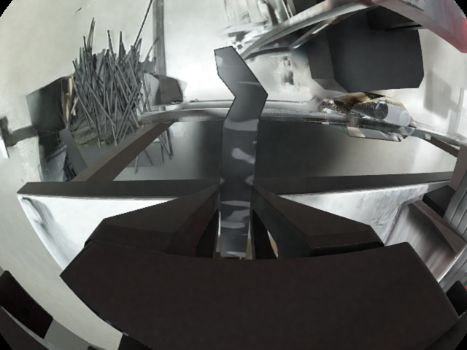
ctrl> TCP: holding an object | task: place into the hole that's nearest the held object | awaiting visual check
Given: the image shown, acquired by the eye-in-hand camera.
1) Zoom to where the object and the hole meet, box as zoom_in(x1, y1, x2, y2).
zoom_in(180, 180, 280, 280)
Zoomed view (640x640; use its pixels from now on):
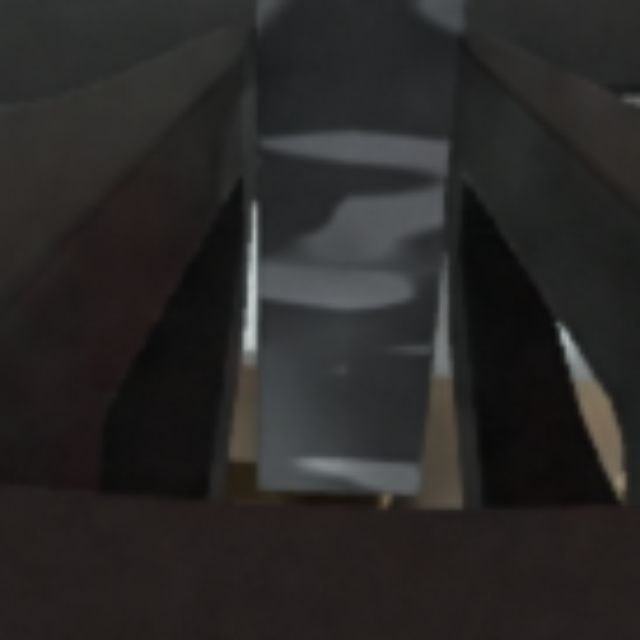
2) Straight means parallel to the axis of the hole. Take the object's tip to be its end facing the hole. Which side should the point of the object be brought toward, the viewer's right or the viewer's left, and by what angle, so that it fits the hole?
The viewer's left, 4.6°
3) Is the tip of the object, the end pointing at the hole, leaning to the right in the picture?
Yes
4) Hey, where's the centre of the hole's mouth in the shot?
(299, 483)
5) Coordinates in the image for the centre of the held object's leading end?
(337, 484)
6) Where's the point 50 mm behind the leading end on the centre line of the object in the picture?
(356, 115)
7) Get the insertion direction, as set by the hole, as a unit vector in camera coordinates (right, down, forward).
[-0.11, 0.89, 0.45]
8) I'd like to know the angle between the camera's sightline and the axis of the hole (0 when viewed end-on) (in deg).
39.6°
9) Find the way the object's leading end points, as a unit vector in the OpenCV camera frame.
[-0.03, 0.89, 0.45]
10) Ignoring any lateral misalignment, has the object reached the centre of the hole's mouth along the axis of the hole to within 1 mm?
yes
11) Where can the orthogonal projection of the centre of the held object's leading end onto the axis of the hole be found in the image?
(300, 479)
